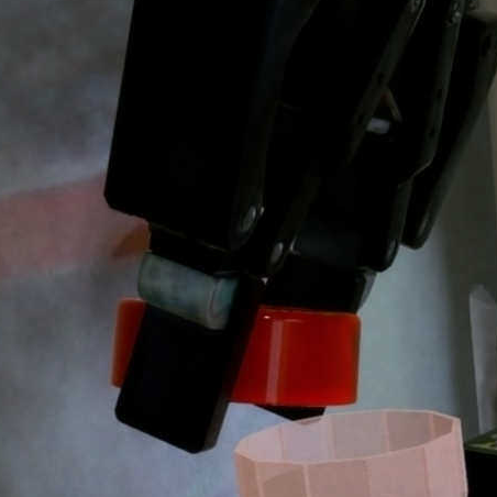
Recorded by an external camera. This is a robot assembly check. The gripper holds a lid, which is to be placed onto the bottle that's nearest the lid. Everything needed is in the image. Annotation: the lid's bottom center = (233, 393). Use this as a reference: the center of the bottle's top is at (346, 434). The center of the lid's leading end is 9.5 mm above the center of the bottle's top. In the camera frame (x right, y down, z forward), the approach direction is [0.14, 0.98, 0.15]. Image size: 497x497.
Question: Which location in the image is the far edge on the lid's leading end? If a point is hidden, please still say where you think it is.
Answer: (233, 385)
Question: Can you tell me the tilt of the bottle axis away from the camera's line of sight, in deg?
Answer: 78°
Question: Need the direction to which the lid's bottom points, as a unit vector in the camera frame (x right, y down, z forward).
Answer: [-0.07, 1.00, 0.05]
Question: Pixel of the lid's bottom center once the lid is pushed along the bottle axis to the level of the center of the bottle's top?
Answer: (238, 435)
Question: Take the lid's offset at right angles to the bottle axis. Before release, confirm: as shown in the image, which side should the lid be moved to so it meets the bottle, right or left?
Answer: Right
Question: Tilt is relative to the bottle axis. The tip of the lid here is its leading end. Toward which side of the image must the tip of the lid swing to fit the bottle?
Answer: Right
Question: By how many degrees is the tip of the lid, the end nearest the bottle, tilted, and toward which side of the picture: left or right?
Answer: 11° to the left
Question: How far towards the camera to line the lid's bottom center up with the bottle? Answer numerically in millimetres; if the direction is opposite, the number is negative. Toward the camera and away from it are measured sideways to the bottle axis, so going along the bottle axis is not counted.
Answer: 13.0
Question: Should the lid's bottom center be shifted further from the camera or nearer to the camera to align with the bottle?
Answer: Nearer
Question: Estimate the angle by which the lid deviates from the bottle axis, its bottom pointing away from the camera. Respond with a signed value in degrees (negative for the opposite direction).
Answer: -6
